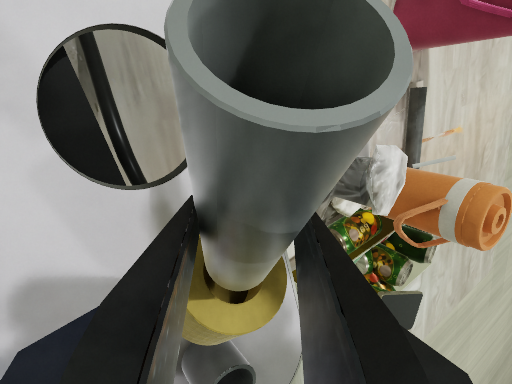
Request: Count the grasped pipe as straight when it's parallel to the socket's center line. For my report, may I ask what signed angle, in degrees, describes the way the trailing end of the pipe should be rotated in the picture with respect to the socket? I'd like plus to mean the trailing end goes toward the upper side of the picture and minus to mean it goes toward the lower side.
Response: +5°

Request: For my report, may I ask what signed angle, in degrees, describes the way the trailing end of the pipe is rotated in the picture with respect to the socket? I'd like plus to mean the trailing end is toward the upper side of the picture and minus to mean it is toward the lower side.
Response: -5°

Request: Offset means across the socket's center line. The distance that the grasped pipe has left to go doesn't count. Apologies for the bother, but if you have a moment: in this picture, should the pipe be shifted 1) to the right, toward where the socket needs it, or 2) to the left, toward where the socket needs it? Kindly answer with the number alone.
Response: 1

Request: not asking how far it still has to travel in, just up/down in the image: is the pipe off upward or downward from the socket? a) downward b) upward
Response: b

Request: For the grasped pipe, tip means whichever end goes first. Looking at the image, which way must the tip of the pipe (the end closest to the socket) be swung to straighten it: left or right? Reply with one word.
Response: left

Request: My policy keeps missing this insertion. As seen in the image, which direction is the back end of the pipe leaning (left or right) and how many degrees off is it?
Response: Left, 13 degrees
